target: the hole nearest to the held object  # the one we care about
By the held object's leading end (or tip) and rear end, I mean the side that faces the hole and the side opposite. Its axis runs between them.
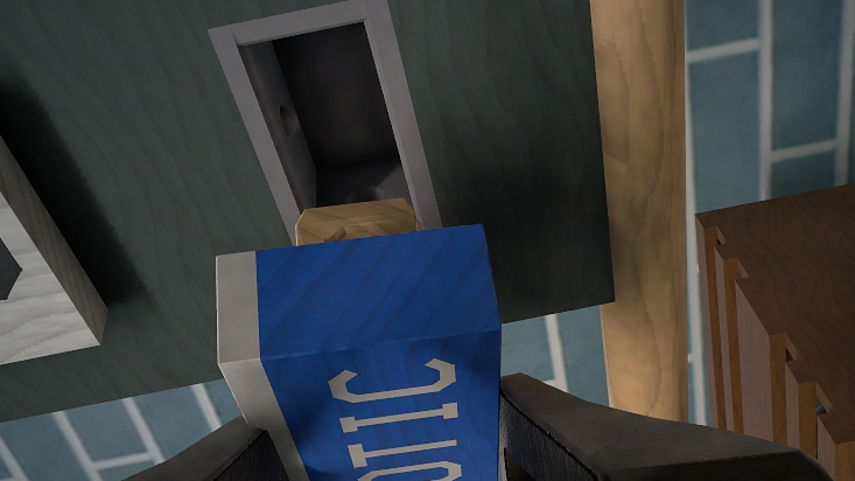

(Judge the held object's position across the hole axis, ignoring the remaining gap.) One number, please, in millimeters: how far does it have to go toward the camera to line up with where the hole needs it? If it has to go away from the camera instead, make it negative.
+12.9 mm

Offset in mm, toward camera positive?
-12.9 mm

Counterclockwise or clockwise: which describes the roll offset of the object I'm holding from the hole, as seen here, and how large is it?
Clockwise, 6.9°.

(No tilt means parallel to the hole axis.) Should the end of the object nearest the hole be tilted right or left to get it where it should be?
right

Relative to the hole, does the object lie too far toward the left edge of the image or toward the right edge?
It lies too far toward the right edge.

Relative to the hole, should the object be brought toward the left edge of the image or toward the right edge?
It should be brought toward the left edge.

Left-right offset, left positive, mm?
-3.8 mm

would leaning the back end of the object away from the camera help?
no

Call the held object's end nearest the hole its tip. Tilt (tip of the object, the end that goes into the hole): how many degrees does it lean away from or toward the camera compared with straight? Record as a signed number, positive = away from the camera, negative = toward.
-13.5°

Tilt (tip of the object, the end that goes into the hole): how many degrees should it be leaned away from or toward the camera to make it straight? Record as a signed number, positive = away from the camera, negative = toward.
13.5°
